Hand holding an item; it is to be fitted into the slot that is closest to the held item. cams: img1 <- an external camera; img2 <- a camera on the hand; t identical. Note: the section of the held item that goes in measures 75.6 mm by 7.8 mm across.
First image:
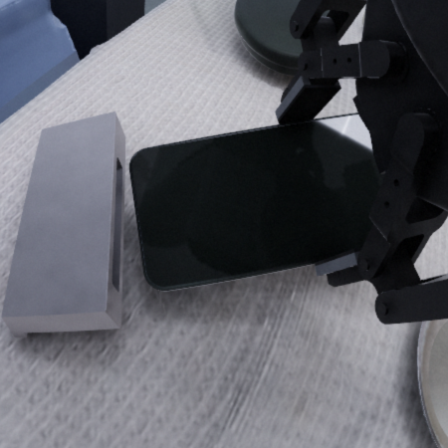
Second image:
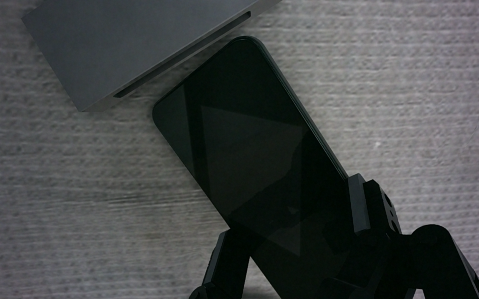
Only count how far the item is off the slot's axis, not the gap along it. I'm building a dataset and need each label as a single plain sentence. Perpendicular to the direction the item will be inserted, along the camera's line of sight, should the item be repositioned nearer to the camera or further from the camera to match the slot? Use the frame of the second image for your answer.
It should be repositioned nearer to the camera.
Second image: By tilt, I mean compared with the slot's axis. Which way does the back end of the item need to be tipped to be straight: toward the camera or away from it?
The back end needs to be tipped toward the camera.
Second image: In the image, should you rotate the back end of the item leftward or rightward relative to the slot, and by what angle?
Leftward, 4.5°
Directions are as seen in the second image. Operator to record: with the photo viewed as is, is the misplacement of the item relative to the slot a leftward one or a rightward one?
Rightward
